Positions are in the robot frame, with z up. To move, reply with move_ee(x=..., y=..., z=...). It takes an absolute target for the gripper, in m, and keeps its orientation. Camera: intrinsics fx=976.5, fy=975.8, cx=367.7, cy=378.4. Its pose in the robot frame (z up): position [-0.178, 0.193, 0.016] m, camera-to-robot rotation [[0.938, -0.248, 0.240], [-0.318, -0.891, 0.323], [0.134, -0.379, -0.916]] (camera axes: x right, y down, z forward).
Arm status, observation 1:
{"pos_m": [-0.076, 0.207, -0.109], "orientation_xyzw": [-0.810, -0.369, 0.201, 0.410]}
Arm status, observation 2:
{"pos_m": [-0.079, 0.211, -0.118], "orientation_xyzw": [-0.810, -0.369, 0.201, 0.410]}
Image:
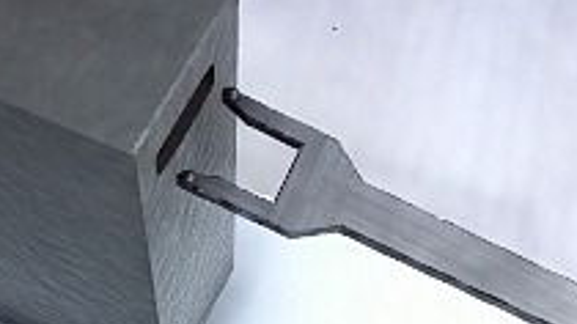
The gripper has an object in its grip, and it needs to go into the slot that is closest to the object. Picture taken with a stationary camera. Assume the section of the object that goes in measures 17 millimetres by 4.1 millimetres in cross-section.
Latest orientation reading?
[-0.810, -0.369, 0.201, 0.410]
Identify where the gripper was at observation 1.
[-0.076, 0.207, -0.109]
